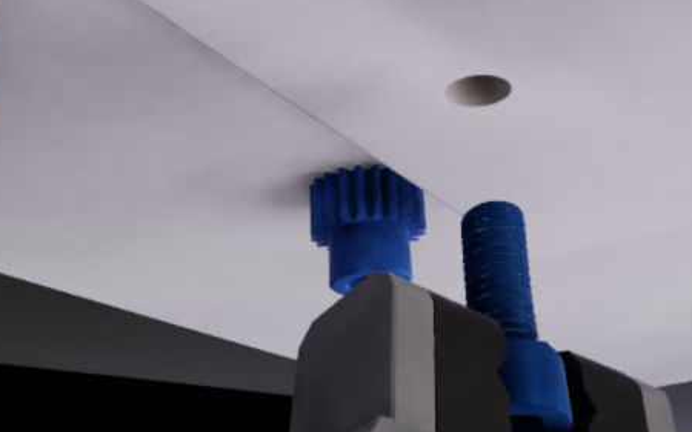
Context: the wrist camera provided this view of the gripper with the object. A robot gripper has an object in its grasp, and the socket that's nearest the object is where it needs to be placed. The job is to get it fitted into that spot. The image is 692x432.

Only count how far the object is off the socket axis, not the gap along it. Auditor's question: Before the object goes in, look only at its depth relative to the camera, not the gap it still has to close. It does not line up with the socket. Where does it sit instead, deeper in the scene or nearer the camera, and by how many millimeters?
Nearer the camera, 7 mm
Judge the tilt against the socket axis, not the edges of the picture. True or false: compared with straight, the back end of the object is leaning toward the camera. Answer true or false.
true
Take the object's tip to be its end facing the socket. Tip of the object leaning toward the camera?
No
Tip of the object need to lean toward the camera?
Yes
